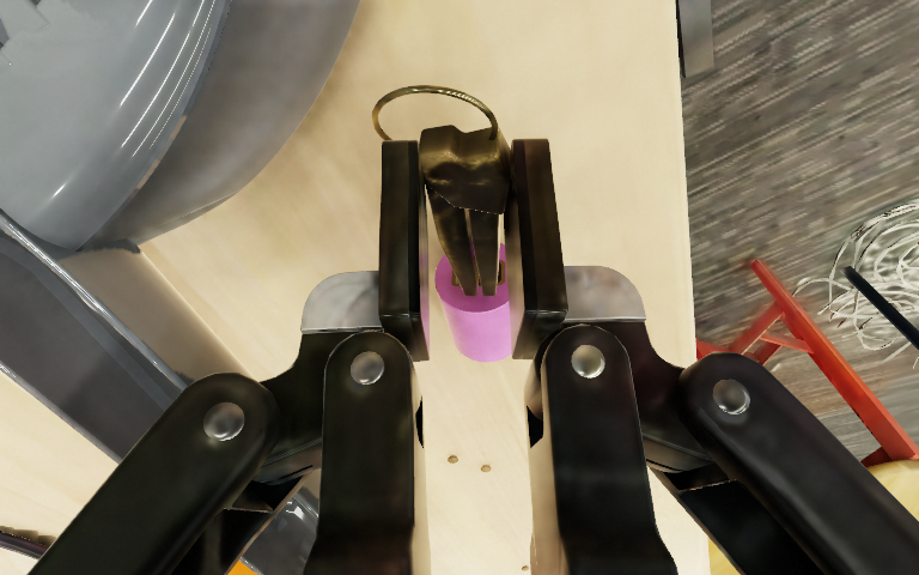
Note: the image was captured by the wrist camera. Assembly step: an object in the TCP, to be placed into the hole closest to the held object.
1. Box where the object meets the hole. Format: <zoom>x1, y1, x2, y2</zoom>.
<zoom>360, 180, 540, 360</zoom>
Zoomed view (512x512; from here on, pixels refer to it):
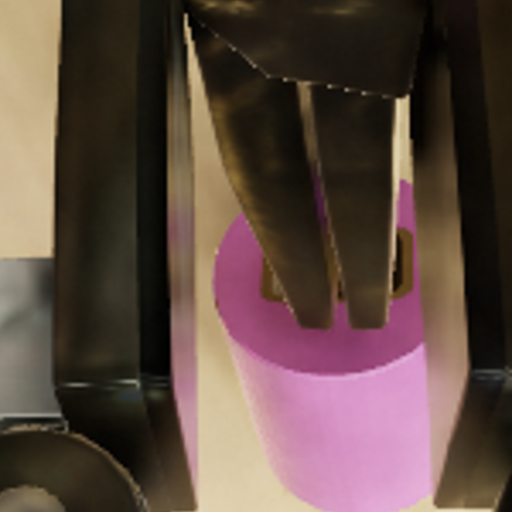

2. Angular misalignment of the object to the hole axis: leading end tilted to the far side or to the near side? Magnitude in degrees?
far side, 7°

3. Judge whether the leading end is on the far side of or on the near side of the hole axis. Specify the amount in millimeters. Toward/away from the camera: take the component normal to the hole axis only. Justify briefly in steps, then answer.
Leading end at (342, 307), hole at (337, 266)
Gap along the axis ≈ 3.0 mm
Pushed straight in, it lands at (344, 322)
Its miss has a component of 56.2 px to the near side
Scale that way ≈ 7.6 px/mm
Offset = 56.2 / 7.6 = 7.4 mm
Final answer: near side, 7.4 mm

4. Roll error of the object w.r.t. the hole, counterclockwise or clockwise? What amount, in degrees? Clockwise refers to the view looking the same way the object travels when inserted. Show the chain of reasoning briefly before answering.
Across its leading end, its midline runs from (299, 304) to (385, 311)
Matched to the hole, that would run from (298, 309) to (385, 306)
So it's rolled about 7° clockwise
Final answer: clockwise, 7°

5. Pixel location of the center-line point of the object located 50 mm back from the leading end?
(295, 27)

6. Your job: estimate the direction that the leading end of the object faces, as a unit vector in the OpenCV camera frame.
[0.11, 0.42, 0.90]

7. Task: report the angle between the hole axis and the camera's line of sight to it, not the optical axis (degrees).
34°

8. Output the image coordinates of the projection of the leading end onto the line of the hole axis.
(334, 251)
